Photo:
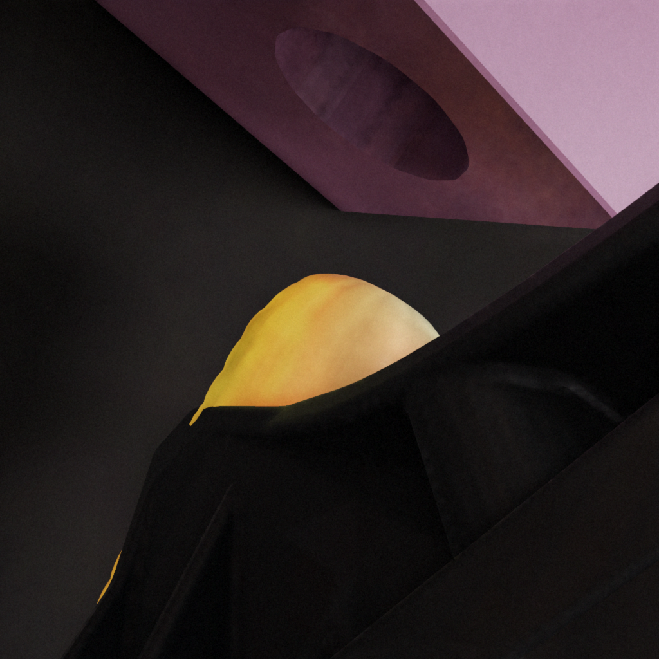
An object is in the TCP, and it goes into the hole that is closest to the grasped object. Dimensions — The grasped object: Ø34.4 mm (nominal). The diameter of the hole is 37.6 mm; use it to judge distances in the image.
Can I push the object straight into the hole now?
No. Swing the object's rear end 3° left and 3° towards the camera, pivoting on its leading end. Move the object 1.91 cm left and 0.51 cm away from the camera. Then guide it straight in.
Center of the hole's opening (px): (369, 110)
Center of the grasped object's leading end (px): (391, 294)
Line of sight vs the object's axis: 82°
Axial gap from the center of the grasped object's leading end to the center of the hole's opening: 2.45 cm
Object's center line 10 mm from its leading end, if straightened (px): (356, 348)
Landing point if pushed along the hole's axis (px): (474, 166)
